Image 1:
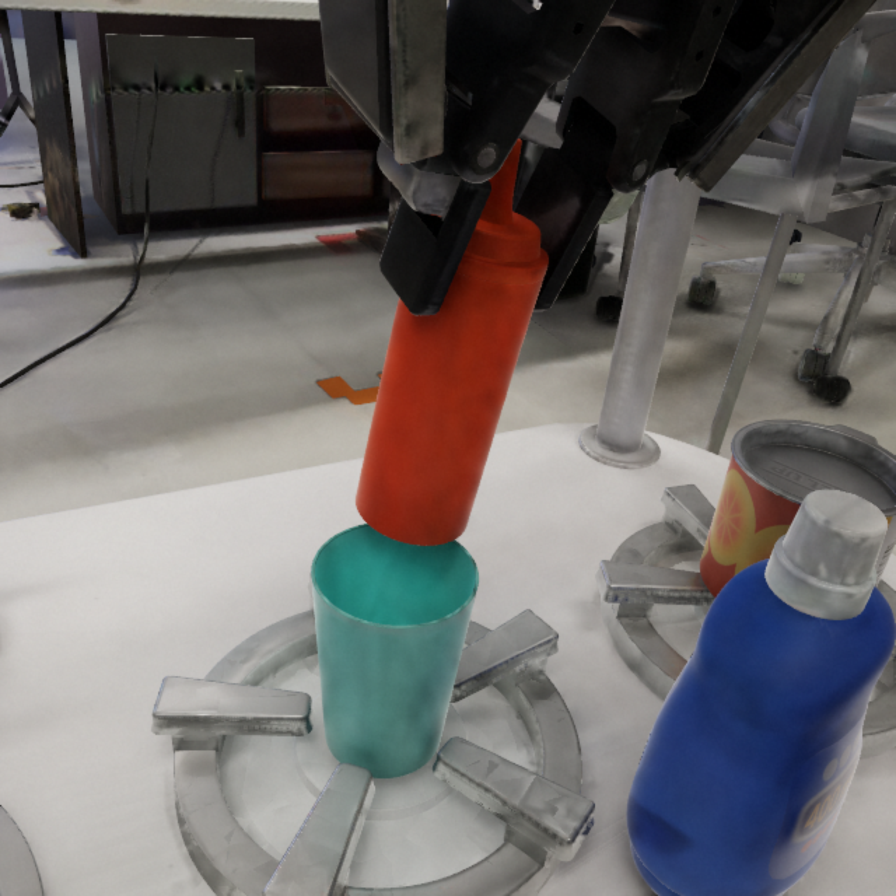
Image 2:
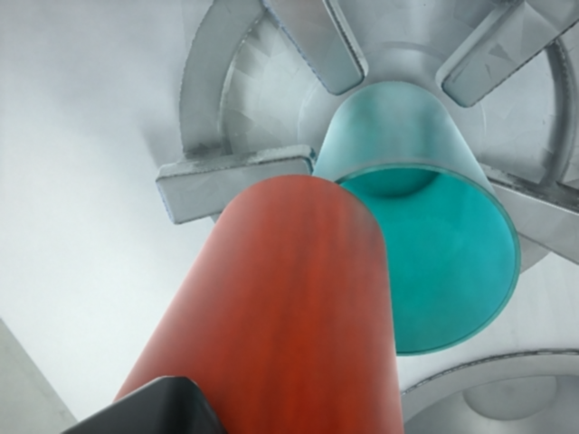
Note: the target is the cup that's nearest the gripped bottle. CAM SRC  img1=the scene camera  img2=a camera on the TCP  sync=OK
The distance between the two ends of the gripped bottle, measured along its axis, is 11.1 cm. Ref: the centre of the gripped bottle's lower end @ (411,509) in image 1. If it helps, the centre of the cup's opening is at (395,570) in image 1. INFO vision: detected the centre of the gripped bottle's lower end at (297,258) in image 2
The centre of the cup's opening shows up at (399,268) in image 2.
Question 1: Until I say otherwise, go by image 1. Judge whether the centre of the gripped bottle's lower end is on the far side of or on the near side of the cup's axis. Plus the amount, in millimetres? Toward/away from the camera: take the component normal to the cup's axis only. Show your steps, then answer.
Image 1: leading end at (411,509), cup at (395,570)
Image 2: leading end at (297,258), cup at (399,268)
Let g be the gap along the axis, d the offset away from image 1's camera, and s the offset to the right in image 1
s ≈ 3.2 mm
In image 1 it looks 18.3 mm out along the axis: 0.78 g + 0.63 d - 0.01 s = 18.3
In image 2 it looks -19.5 mm across the axis (right is positive): -0.97 d + 0.25 s = -19.5
Solving: g = 6.6 mm, d = 20.9 mm
Answer: 20.9 mm to the far side
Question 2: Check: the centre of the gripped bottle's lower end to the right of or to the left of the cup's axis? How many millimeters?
3.2 mm right
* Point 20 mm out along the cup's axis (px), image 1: (400,512)
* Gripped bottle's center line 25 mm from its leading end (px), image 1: (430,440)
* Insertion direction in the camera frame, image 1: [-0.09, 0.85, 0.51]
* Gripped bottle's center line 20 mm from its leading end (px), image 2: (287,310)
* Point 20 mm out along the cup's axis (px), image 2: (404,332)
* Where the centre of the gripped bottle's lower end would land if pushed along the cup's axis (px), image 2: (300,240)
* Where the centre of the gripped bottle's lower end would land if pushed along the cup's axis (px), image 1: (410,527)
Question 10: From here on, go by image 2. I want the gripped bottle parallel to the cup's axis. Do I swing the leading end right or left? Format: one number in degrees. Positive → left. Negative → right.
-1
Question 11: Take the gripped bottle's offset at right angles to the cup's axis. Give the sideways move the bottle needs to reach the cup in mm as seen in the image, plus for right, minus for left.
+20.5 mm
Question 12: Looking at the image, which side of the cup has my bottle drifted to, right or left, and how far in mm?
Left, 20.5 mm
